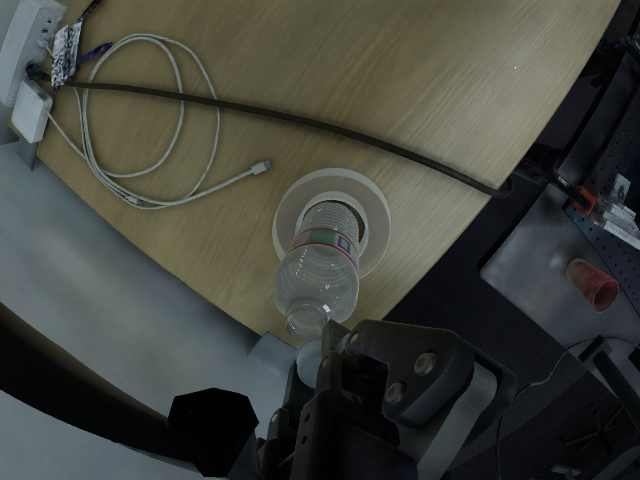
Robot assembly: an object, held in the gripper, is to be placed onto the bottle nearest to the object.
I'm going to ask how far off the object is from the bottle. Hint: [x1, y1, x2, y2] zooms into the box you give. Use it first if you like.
[240, 280, 390, 430]
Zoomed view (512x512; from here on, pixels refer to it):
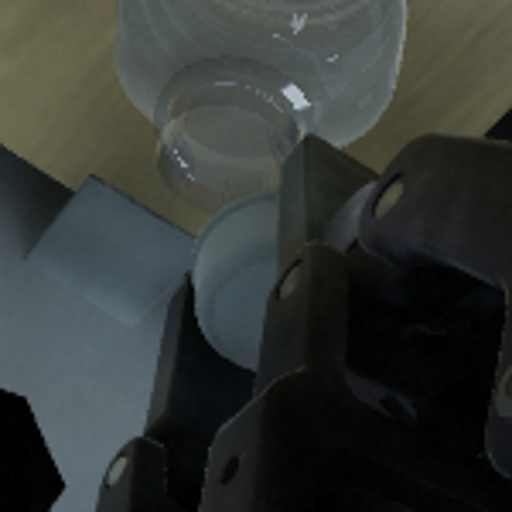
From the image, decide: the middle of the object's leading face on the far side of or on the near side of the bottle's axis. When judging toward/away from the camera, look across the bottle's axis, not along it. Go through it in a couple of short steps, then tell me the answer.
Leading end at (284, 265), bottle at (225, 164)
Gap along the axis ≈ 26.8 mm
Pushed straight on, it lands at (300, 163)
Its miss has a component of 15.4 px to the near side
Scale that way ≈ 4.46 px/mm
Offset = 15.4 / 4.46 = 3.5 mm
Answer: near side
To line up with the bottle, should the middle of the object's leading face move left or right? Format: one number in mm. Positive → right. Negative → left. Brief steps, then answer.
Leading end at (284, 265), bottle at (225, 164)
Gap along the axis ≈ 26.8 mm
Pushed straight on, it lands at (300, 163)
Its miss has a component of 73.1 px right
Scale that way ≈ 5.7 px/mm
Offset = 73.1 / 5.7 = 12.8 mm
Answer: -12.8
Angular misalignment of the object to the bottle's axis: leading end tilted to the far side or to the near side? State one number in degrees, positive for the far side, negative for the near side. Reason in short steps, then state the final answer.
If it were straight, the object would be seen about 43° from end-on
It's seen about 36° from end-on
Its back end leans 43 - 36 = 7° to the near side, so its leading end points to the far side
Answer: 7
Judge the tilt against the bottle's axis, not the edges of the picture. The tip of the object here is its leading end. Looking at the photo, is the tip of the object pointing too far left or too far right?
It's pointing too far left.
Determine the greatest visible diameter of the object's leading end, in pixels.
187 px
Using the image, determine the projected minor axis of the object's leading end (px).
148 px
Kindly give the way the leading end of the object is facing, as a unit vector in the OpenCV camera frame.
[-0.03, -0.25, 0.97]
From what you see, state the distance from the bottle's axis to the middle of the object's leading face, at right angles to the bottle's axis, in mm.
13.3 mm
